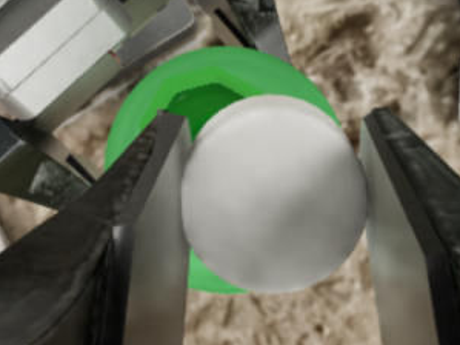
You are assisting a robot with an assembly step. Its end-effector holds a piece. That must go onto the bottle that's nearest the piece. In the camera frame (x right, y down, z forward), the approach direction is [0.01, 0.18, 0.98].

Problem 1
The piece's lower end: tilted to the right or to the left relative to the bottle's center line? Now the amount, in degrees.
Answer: Left, 1 degree
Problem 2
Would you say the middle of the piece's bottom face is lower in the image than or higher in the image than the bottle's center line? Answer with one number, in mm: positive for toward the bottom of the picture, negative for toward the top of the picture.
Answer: 9
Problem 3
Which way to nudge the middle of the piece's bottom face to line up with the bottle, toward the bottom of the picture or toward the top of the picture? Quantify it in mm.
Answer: Up, 9 mm
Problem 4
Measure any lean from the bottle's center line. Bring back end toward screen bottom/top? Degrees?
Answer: Toward screen top, 16°
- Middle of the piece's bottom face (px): (270, 180)
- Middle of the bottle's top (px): (206, 131)
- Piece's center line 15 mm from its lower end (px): (273, 202)
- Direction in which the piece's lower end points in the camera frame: [-0.01, -0.10, 0.99]
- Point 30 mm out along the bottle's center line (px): (193, 111)
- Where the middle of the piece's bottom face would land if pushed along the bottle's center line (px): (270, 181)
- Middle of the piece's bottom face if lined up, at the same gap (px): (204, 128)
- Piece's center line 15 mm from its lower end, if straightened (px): (271, 175)
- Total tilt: 16 degrees
